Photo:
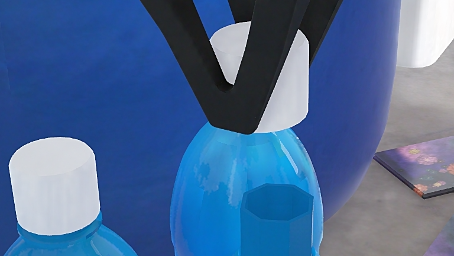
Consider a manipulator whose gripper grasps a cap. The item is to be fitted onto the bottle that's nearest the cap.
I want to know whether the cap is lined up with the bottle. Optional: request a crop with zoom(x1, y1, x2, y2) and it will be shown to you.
zoom(190, 56, 390, 256)
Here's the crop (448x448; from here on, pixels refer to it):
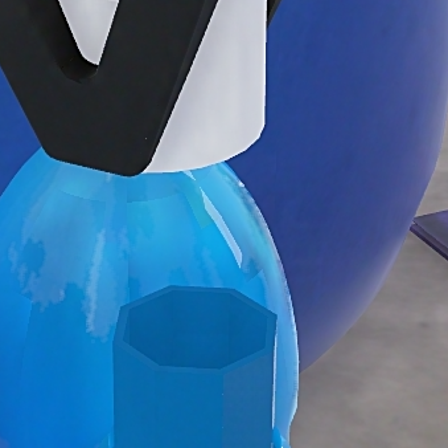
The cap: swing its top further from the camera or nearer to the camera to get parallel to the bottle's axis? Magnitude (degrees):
Further, 1°
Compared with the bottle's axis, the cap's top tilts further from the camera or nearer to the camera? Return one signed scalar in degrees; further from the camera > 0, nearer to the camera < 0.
-1
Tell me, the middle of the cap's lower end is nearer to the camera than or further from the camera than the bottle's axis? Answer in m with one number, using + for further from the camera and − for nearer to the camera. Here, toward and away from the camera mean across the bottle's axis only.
0.0005
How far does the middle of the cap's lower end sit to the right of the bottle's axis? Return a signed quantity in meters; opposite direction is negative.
-0.0060
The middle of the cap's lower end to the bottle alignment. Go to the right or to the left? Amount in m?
Right, 0.0060 m
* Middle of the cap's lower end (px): (154, 120)
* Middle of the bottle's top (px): (195, 328)
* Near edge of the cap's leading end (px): (153, 173)
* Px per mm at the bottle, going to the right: 6.8
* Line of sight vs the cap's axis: 63°
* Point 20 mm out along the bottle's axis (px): (196, 210)
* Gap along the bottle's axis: 0.0341 m
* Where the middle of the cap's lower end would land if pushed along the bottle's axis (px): (155, 326)
